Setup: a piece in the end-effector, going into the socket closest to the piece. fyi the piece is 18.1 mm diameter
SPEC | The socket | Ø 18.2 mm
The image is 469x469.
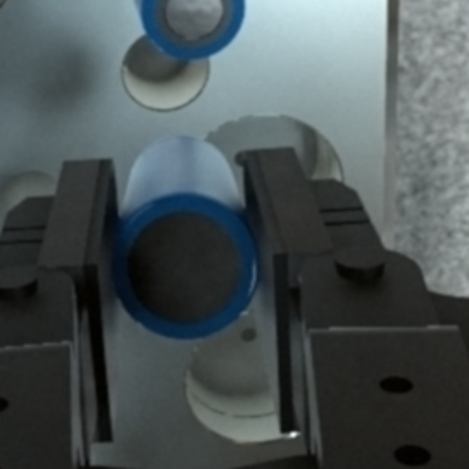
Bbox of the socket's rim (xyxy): [123, 30, 207, 109]
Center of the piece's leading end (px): [181, 186]
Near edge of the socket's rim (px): [152, 32]

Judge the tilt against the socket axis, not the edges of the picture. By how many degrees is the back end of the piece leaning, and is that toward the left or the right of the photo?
2°, toward the left.

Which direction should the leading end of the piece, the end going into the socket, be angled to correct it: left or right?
left

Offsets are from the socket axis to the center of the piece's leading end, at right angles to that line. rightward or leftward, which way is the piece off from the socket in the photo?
leftward

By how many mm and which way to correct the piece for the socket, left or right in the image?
5 mm right

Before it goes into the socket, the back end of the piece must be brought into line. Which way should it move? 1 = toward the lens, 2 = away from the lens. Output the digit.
2

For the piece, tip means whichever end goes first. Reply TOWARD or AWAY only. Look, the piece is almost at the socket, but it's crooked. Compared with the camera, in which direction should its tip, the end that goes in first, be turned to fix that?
TOWARD
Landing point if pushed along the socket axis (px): [141, 71]
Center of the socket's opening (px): [165, 70]
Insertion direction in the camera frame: [-0.11, -0.38, 0.92]
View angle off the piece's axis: 9°
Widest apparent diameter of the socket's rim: 86 px
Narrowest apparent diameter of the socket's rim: 78 px
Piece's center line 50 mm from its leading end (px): [183, 245]
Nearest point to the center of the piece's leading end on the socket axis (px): [210, 184]
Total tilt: 20°
